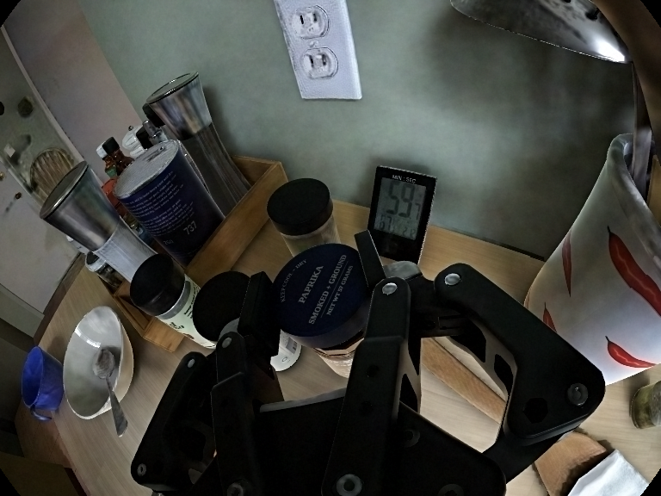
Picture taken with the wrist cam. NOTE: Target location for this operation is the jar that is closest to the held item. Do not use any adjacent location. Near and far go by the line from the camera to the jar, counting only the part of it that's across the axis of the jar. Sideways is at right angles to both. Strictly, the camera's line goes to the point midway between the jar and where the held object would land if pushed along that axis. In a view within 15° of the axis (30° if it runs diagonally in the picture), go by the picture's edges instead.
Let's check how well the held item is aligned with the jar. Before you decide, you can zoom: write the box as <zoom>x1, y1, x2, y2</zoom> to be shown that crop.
<zoom>210, 210, 410, 410</zoom>
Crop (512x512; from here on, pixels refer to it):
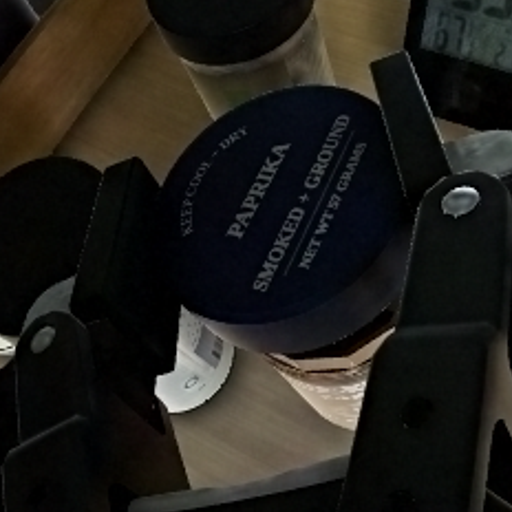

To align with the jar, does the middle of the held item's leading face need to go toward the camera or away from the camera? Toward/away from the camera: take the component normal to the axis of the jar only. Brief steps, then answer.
Leading end at (299, 229), jar at (318, 263)
Gap along the axis ≈ 22.5 mm
Pushed straight on, it lands at (320, 272)
Its miss has a component of 9.0 px toward the camera
Scale that way ≈ 4.21 px/mm
Offset = 9.0 / 4.21 = 2.1 mm
Final answer: Away

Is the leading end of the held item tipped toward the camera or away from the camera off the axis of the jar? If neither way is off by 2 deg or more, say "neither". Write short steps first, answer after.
Leading end at (299, 229)
10 mm back along its center line: (277, 201)
If it were straight, that would be at (287, 206)
The difference has a component of 9.1 px away from the camera
At about 4.92 px/mm, that's 9.1 / 4.92 = 1.8 mm
Its top leans asin(1.8 / 10) = 10° that way, so its leading end points toward the camera
Final answer: Toward
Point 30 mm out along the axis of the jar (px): (289, 201)
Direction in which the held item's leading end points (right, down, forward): [0.37, 0.64, 0.68]
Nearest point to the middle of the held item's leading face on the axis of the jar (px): (297, 219)
